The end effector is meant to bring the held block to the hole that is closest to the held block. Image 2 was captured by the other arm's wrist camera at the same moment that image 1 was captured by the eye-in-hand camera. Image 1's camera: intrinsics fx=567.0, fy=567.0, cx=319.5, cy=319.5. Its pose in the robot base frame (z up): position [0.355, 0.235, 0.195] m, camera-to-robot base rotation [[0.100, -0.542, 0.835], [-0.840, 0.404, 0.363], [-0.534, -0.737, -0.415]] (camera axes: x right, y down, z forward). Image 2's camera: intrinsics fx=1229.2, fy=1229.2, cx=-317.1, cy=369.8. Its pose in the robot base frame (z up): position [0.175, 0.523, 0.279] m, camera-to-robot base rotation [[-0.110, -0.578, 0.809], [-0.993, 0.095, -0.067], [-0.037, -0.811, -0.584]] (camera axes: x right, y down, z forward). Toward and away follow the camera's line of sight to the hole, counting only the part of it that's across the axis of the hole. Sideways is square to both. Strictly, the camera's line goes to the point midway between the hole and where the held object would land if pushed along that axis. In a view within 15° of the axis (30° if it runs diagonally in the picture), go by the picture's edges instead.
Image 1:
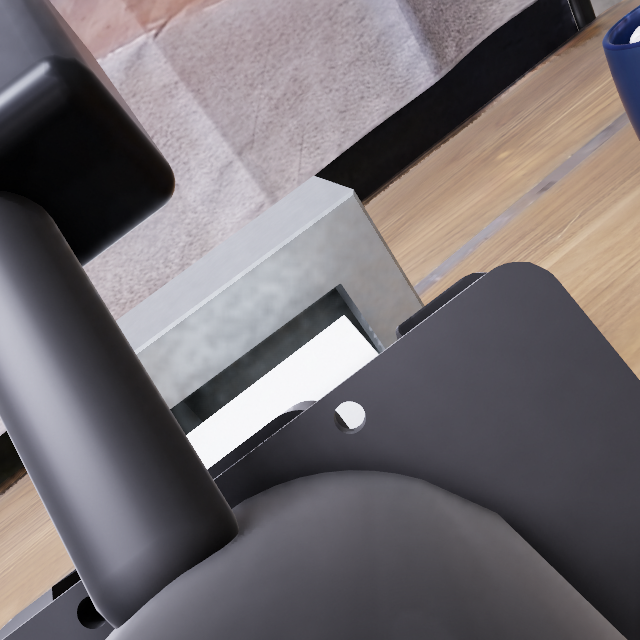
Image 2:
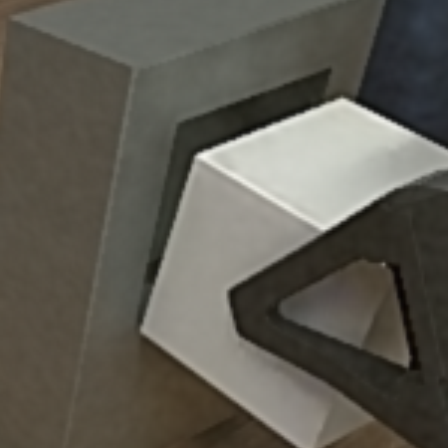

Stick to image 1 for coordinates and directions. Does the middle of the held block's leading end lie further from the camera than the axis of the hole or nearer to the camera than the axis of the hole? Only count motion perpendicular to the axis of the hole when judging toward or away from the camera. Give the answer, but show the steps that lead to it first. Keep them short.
Image 1: leading end at (317, 438), hole at (313, 421)
Image 2: leading end at (238, 217), hole at (231, 200)
Let g be the gap along the axis, d the offset away from image 1's camera, and s the offset to the right in image 1
s ≈ -1.4 mm
In image 1 it looks 5.6 mm out along the axis: 0.54 g + 0.84 d + 0.01 s = 5.6
In image 2 it looks 4.4 mm out along the axis: 0.87 g + 0.17 d + 0.46 s = 4.4
Solving: g = 5.1 mm, d = 3.4 mm
So: further

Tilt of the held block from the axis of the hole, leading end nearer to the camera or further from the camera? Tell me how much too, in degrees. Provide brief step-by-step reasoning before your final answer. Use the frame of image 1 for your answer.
Leading end at (317, 438)
10 mm back along its center line: (326, 457)
If it were straight, that would be at (325, 454)
The difference has a component of 2.7 px further from the camera
At about 2.57 px/mm, that's 2.7 / 2.57 = 1.1 mm
Its back end leans asin(1.1 / 10) = 6° that way, so its leading end points nearer to the camera
So: nearer, 6°

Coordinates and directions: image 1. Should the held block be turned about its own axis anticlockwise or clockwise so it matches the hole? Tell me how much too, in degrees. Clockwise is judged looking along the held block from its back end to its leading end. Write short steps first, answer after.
Across its leading end, its midline runs from (241, 496) to (392, 381)
Matched to the hole, that would run from (240, 495) to (393, 382)
So it's rolled about 1° anticlockwise
So: clockwise, 1°
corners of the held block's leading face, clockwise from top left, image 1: (178, 440), (343, 314), (433, 437), (295, 543)
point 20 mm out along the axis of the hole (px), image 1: (329, 453)
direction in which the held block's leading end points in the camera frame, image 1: [-0.31, -0.40, 0.86]
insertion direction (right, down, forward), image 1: [-0.27, -0.32, 0.91]
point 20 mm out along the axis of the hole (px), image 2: (286, 225)
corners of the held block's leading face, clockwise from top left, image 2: (194, 154), (342, 96), (275, 269), (139, 331)
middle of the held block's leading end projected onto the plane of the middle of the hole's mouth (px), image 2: (224, 210)
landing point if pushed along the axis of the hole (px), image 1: (313, 431)

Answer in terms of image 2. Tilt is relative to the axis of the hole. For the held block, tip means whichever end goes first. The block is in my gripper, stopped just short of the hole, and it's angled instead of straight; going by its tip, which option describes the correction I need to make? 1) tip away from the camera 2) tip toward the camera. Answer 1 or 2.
1

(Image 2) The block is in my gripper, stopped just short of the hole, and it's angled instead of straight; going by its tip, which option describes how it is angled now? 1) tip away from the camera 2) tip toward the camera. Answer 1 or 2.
2
